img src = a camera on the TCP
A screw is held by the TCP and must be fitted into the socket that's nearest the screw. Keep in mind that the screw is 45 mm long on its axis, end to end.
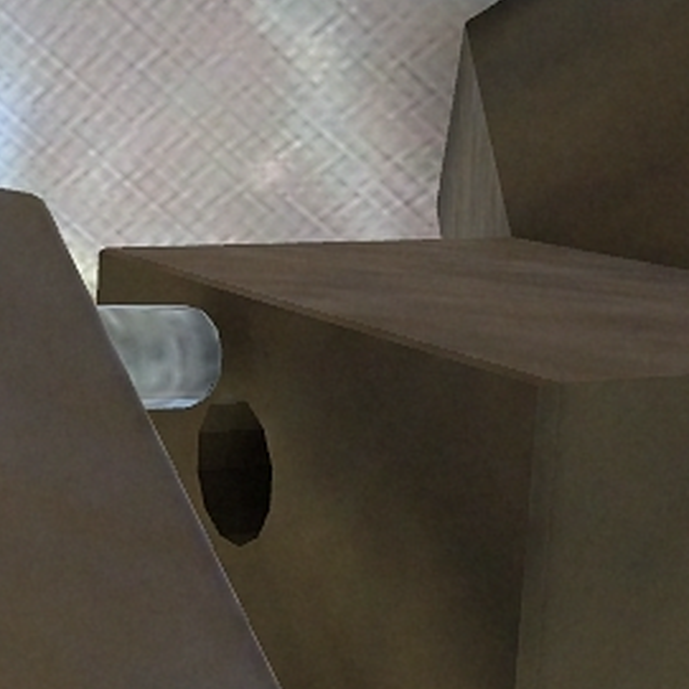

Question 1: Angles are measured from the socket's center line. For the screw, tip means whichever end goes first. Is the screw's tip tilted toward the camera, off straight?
No.
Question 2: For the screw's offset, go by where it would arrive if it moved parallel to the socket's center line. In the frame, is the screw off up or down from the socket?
up
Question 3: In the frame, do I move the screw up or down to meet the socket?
down
